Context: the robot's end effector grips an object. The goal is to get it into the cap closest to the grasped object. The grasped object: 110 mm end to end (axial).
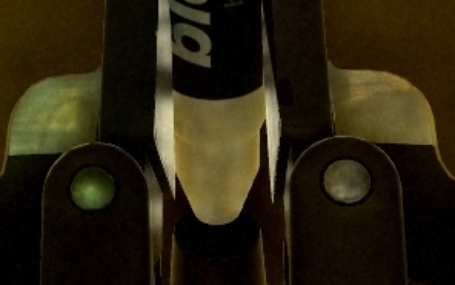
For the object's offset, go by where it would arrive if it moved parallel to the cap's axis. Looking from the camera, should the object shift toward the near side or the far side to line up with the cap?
Near side
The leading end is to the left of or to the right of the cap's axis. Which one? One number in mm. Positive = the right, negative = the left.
0
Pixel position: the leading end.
[217, 209]
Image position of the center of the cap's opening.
[216, 232]
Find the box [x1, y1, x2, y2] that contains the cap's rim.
[174, 206, 259, 261]
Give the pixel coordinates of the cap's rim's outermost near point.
[217, 261]
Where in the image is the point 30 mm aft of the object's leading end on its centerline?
[215, 62]
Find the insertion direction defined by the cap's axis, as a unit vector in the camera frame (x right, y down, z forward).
[0.02, 0.87, 0.50]
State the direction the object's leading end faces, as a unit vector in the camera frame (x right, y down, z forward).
[0.02, 0.86, 0.52]
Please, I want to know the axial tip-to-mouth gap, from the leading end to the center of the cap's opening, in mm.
3 mm
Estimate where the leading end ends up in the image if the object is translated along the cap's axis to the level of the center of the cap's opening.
[217, 223]
